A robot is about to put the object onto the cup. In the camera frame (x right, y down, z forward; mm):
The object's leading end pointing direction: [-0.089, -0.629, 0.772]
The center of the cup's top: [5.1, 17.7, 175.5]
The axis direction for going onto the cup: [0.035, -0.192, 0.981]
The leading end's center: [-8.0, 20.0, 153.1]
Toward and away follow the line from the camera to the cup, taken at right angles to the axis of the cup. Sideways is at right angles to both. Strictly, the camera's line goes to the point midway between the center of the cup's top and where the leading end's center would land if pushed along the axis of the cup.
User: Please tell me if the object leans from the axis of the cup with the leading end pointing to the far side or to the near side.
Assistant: Near side
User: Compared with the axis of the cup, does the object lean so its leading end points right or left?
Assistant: Left
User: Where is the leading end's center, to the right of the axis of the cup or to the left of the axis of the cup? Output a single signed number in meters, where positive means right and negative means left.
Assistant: -0.0125
